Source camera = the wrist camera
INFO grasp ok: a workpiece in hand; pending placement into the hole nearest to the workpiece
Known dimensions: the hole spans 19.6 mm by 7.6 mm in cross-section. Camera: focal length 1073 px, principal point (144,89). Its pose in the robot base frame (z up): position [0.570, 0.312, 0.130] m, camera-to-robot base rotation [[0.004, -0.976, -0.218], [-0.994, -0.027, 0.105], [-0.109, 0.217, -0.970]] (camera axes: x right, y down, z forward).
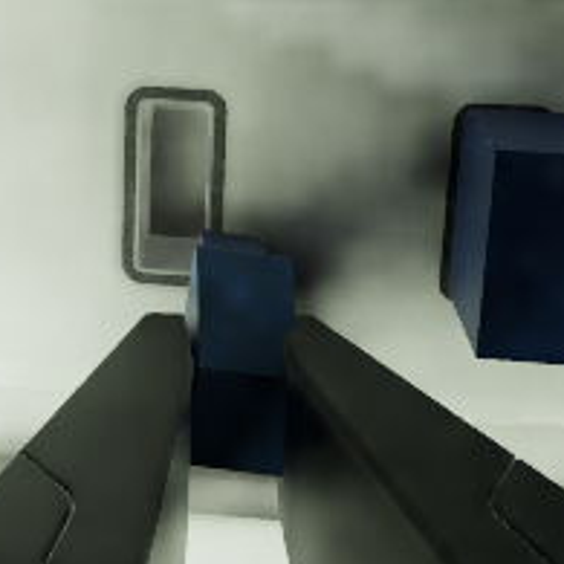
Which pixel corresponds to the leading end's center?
(218,309)
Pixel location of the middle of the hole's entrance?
(173,188)
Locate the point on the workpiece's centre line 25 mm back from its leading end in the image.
(240,419)
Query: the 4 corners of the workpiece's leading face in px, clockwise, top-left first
(201,228), (261,236), (235,387), (177,380)
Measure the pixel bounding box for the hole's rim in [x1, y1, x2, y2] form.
[137, 102, 210, 272]
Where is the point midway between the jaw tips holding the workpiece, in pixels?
(216,364)
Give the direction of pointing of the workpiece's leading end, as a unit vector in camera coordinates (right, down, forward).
[-0.01, -0.20, 0.98]
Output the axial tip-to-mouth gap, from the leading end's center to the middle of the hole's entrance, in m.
0.0010 m
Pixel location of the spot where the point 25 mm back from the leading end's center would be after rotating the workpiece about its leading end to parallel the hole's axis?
(207,423)
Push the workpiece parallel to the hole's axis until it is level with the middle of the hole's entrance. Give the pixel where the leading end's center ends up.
(219,305)
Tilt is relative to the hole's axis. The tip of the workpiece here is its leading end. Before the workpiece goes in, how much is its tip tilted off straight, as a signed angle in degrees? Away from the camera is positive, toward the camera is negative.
+2°
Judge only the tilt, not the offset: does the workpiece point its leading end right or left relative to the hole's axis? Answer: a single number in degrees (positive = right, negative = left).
-7
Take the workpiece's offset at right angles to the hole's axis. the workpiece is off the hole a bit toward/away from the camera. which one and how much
away, 12.9 mm
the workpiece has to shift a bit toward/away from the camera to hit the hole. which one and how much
toward, 12.9 mm
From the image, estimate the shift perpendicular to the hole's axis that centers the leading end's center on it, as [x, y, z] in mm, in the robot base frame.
[13.8, 5.4, 0.0]
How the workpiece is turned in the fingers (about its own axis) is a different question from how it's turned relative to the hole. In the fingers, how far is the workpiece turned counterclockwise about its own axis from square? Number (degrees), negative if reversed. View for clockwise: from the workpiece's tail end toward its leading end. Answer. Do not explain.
-7
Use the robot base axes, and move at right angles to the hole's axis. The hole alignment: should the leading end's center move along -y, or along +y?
+y
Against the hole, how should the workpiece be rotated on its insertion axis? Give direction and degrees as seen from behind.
Anticlockwise 7°
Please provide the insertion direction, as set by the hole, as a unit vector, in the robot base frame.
[0.00, 0.00, -1.00]
